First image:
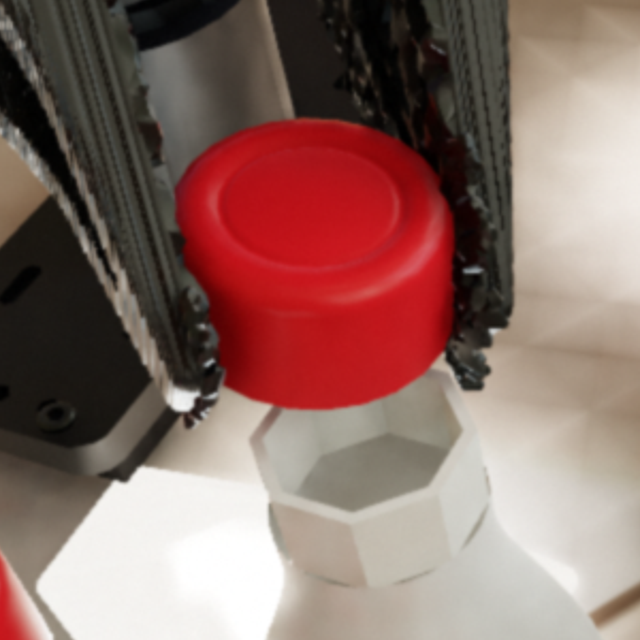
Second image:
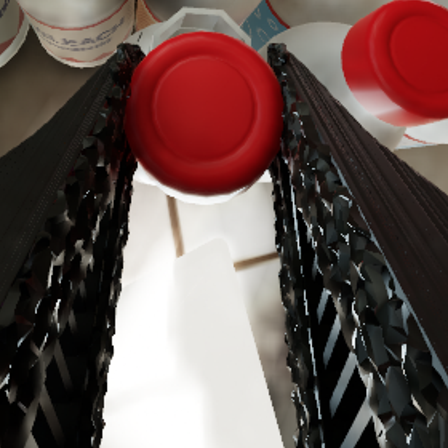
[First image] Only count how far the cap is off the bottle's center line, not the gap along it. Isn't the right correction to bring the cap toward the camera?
Yes
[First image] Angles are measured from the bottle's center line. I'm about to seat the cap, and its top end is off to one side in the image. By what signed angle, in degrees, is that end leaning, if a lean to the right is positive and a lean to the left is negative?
9°
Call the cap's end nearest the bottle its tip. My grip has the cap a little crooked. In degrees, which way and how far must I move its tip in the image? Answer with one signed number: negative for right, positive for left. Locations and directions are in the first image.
-9°
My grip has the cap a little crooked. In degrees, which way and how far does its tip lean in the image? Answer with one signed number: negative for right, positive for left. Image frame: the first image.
9°
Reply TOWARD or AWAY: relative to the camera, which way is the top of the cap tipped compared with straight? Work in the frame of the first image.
TOWARD
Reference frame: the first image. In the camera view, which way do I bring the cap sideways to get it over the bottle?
To the right
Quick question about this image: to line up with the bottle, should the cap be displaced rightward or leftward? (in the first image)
It should be displaced rightward.
